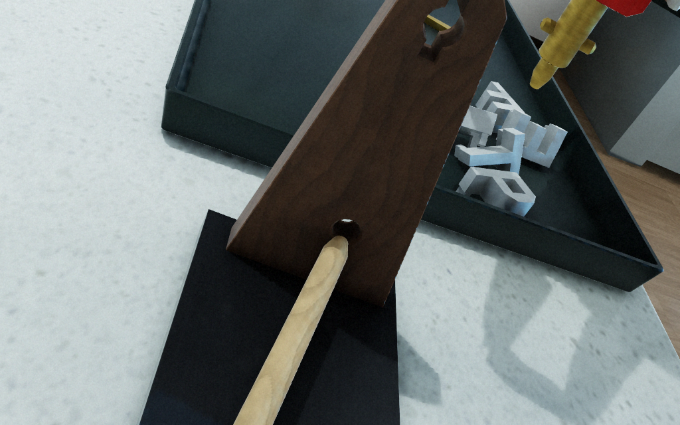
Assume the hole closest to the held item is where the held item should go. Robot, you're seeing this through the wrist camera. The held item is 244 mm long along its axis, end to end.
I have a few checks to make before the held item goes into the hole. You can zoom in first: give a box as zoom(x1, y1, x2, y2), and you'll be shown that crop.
zoom(260, 200, 390, 330)
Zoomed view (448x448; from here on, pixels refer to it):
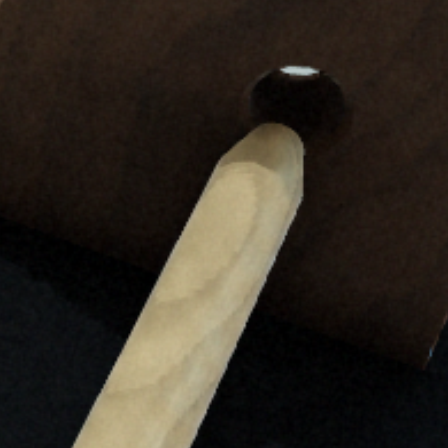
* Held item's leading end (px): (276, 146)
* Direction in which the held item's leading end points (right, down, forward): [0.27, -0.52, 0.81]
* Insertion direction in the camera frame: [0.04, -0.59, 0.80]
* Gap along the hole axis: 2 mm
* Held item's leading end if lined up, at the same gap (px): (296, 124)
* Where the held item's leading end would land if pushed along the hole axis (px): (277, 132)
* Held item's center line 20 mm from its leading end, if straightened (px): (266, 297)

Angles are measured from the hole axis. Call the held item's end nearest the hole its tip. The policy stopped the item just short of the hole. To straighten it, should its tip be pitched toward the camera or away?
Its tip should be pitched toward the camera.

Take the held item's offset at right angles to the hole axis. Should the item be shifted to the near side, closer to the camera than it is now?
Yes

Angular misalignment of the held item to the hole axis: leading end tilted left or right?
Right

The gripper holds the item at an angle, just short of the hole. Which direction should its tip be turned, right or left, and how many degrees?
Left, 13 degrees

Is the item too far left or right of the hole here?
left

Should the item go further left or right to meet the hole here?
right
